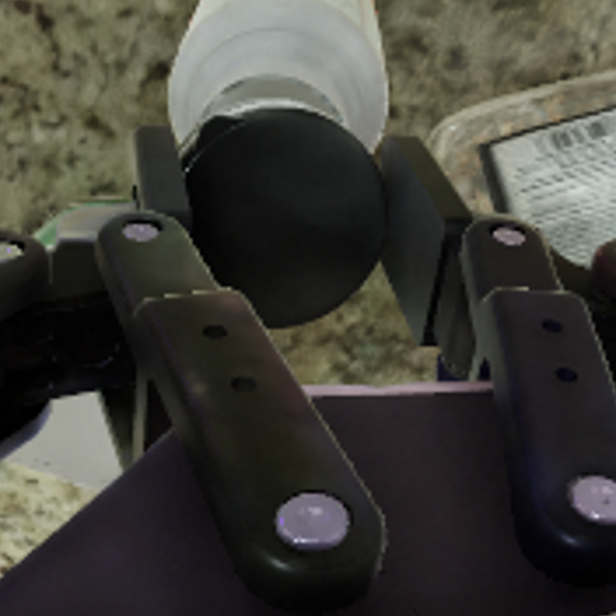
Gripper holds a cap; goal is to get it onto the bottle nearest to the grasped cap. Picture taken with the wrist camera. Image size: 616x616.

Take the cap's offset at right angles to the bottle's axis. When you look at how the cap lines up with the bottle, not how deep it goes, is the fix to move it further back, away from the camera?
No
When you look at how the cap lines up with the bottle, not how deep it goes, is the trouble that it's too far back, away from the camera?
Yes
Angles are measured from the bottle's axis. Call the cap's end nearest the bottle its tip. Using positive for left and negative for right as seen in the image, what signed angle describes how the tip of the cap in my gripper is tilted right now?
10°
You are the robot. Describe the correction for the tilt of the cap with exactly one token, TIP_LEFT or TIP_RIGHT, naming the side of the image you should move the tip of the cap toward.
TIP_RIGHT
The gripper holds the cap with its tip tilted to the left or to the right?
The tip is tilted to the left.
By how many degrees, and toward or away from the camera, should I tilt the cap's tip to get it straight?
16 degrees, toward the camera.
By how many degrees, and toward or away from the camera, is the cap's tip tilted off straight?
16 degrees, away from the camera.
